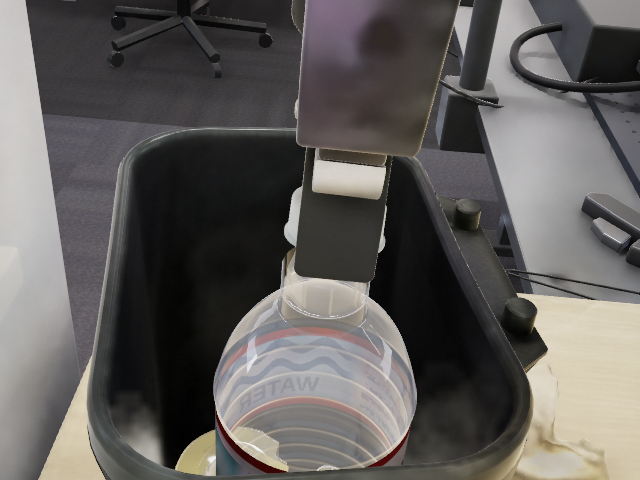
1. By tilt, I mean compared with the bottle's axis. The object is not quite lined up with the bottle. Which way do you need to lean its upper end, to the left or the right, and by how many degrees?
To the left, 2°
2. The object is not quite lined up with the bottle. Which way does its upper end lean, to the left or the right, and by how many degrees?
To the right, 2°
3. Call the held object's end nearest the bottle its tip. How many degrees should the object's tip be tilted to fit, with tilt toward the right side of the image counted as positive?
2°
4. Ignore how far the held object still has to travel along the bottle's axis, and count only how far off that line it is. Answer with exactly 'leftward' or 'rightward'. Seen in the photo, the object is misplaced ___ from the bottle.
rightward
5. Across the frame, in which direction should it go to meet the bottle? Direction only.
left
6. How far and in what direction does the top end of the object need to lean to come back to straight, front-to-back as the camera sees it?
12° toward the camera
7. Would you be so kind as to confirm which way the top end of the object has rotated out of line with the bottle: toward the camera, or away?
Away
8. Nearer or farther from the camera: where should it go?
nearer
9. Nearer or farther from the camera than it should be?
farther
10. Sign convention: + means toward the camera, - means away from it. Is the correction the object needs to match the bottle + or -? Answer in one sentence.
The correction is +.
